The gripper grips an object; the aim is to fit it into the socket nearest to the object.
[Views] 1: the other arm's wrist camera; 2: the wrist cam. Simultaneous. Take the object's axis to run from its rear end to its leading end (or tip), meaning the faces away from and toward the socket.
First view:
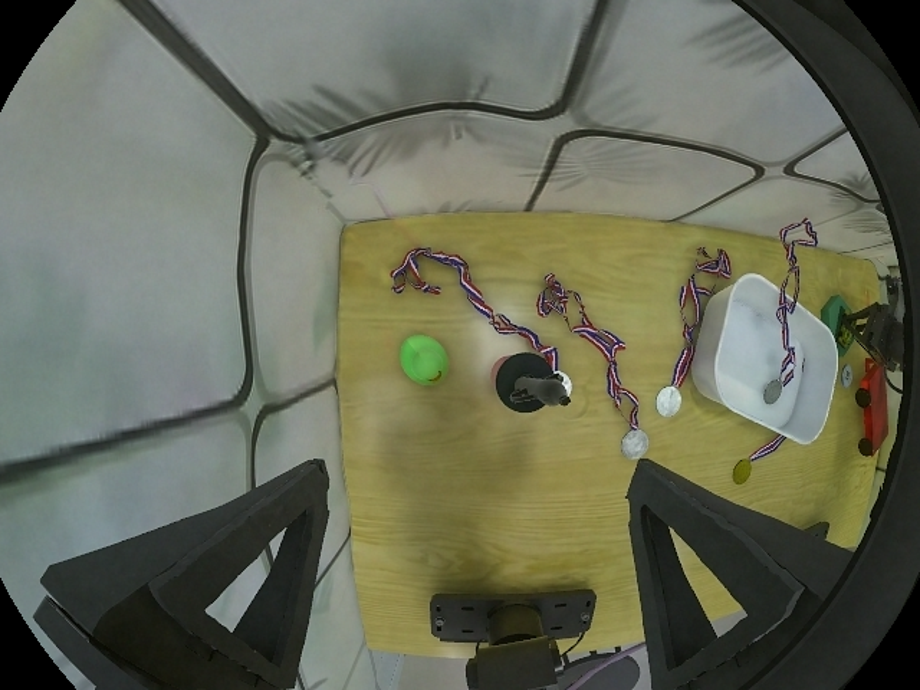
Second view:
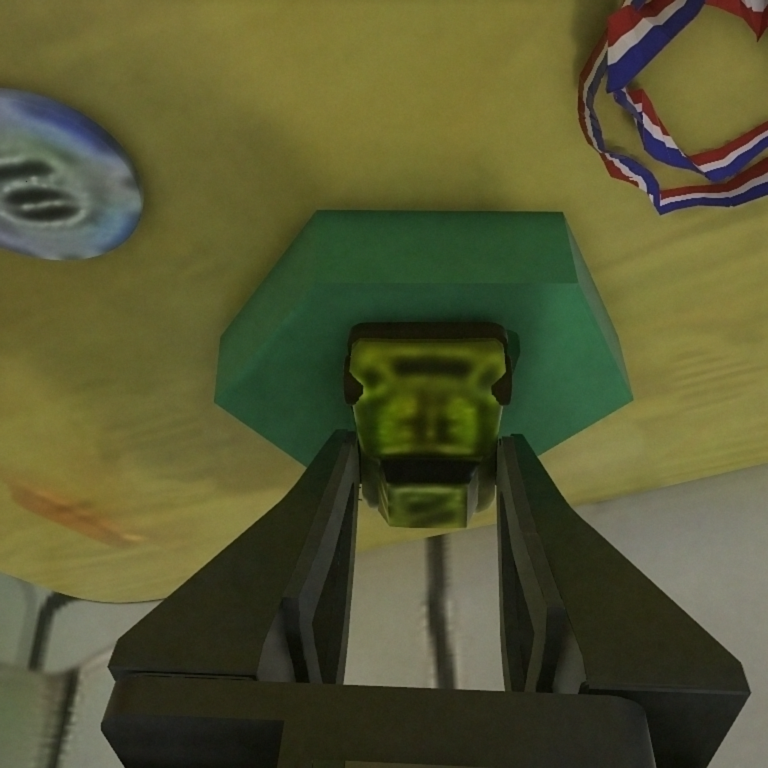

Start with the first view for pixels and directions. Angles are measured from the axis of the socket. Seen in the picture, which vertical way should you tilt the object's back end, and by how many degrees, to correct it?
Up, 9°
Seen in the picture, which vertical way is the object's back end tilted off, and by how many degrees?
Down, 9°
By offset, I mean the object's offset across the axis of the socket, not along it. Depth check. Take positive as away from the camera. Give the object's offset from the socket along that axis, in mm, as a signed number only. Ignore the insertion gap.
-3
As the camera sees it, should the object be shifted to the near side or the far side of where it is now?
the far side
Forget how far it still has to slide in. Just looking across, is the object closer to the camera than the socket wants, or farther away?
closer
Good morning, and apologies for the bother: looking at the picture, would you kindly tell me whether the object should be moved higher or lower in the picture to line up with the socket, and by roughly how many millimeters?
Higher, by 6 mm
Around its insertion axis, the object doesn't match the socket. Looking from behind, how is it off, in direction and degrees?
Counter-clockwise by 6°
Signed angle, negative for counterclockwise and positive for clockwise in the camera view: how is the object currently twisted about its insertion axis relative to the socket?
-6°
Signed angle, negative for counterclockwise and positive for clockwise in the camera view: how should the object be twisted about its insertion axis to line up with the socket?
6°
